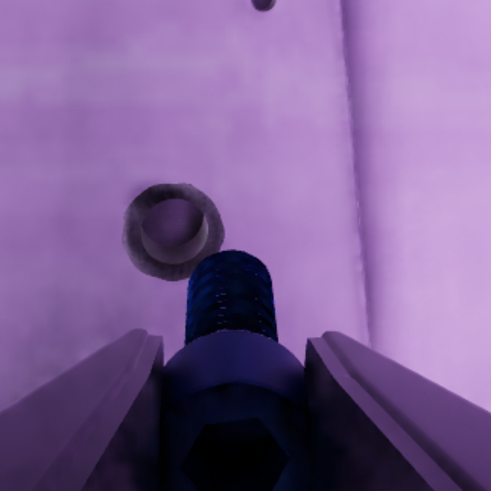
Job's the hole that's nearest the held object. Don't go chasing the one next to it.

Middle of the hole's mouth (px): [174, 232]
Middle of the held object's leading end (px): [230, 287]
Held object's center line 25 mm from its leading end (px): [234, 437]
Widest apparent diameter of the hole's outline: 68 px
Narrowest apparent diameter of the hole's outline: 66 px
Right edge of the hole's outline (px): [208, 231]
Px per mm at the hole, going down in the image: 7.6
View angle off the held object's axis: 25°
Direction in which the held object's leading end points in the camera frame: [-0.04, -0.19, 0.98]
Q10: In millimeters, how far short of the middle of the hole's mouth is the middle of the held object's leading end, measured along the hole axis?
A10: Unclear from nearly end-on: roughly 28 to 44 mm. A look from the side would help.
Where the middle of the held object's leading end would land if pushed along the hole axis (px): [203, 200]
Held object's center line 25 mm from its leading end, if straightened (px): [259, 383]
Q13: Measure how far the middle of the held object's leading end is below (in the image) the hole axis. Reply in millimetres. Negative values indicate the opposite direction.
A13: -4
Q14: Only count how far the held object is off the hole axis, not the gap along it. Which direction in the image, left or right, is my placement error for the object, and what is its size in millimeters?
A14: Right, 4 mm
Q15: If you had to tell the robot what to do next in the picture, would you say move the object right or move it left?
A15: I'd say move it left.
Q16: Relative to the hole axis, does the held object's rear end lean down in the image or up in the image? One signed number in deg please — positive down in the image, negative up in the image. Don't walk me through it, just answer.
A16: 10
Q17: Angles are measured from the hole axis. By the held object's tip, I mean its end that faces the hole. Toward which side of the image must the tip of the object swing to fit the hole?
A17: Left
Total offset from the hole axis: 6 mm
